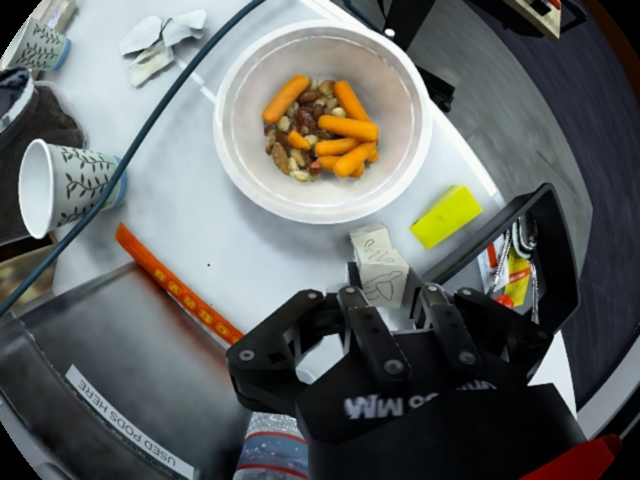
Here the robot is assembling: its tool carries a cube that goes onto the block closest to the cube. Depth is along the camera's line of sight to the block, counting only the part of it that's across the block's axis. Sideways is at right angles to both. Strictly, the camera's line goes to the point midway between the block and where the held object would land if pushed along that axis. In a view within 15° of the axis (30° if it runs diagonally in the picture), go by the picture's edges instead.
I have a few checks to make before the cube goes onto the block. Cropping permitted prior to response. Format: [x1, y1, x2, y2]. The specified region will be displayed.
[310, 180, 430, 300]
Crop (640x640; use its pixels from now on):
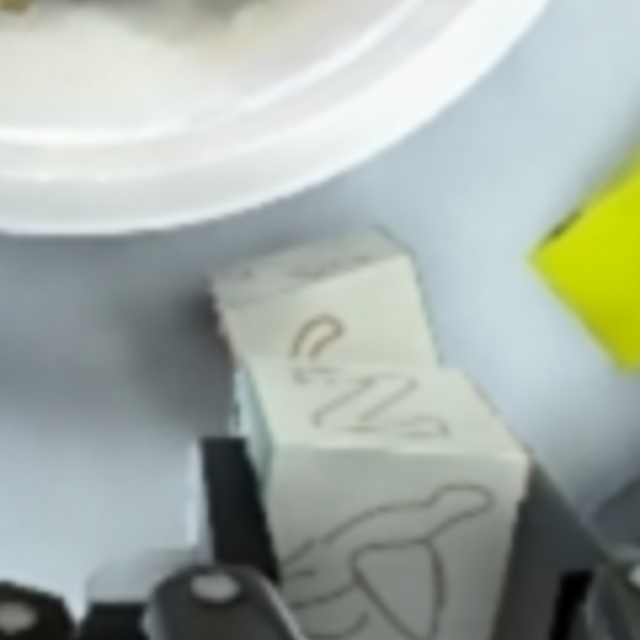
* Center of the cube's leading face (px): (339, 466)
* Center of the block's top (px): (342, 374)
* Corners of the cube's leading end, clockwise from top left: (239, 353), (466, 370), (428, 570), (213, 559)
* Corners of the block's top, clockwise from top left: (216, 312), (413, 250), (461, 434), (271, 494)
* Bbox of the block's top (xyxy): [216, 250, 461, 494]
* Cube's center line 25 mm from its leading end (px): (375, 551)
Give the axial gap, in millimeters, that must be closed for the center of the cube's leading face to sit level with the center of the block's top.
Can't tell exactly at this size: about 14 to 36 mm. A closer look would settle it.
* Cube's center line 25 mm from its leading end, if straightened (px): (372, 536)
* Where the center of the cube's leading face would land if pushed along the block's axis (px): (313, 413)
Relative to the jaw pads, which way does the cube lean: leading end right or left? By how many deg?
Left, 1°
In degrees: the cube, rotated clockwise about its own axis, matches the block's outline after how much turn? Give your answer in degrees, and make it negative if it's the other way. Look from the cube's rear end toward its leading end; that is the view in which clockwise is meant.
-22
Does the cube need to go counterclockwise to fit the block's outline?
Yes
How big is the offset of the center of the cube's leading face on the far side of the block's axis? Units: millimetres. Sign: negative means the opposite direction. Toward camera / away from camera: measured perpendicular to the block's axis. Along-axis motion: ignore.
3
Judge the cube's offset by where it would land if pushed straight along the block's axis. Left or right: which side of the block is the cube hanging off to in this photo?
left
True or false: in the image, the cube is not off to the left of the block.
False
